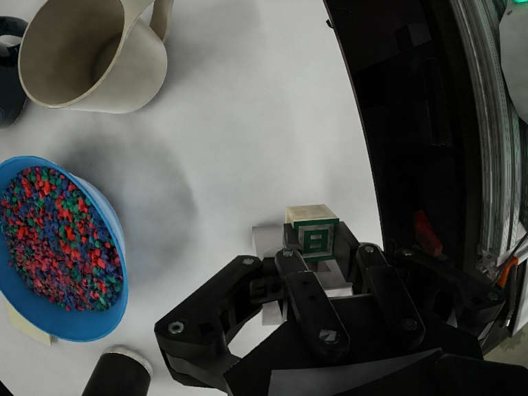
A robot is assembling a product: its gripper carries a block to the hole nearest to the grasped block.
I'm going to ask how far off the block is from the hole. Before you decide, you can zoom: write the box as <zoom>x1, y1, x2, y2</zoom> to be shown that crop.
<zoom>260, 190, 360, 290</zoom>
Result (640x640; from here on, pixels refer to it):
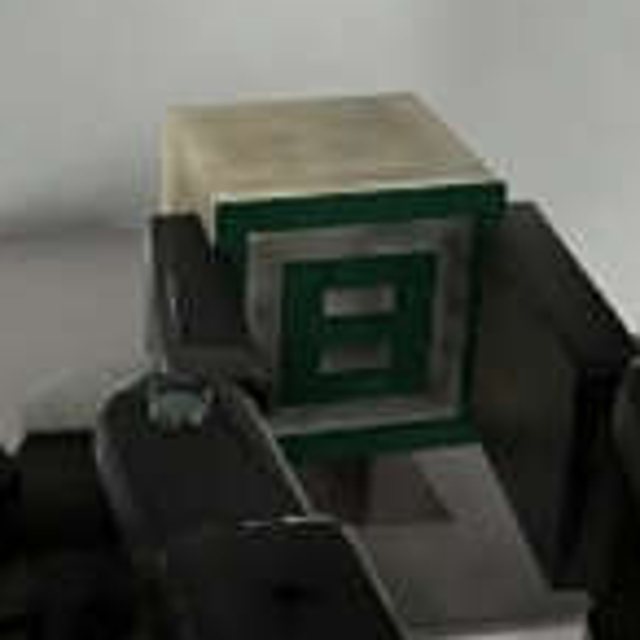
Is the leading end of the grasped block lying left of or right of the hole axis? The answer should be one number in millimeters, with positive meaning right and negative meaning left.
2.9
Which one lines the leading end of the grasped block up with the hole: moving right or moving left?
Left
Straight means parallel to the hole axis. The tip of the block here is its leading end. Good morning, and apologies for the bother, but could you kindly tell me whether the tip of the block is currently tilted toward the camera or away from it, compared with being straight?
Away
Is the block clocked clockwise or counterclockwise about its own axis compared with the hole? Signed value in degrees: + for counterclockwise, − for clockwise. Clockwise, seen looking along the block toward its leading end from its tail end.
1
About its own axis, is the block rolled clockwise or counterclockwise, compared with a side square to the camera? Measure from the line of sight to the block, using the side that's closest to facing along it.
Counterclockwise
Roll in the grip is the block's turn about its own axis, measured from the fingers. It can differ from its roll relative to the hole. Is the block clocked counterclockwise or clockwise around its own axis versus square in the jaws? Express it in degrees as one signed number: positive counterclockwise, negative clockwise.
6
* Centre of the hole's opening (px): [281, 464]
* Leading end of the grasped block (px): [314, 392]
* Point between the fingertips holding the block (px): [341, 299]
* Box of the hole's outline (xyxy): [124, 398, 455, 540]
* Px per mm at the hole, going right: 9.4
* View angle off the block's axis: 61 deg
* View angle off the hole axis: 63 deg
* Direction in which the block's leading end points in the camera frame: [0.02, 0.95, 0.30]
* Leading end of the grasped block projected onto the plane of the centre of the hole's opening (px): [309, 464]
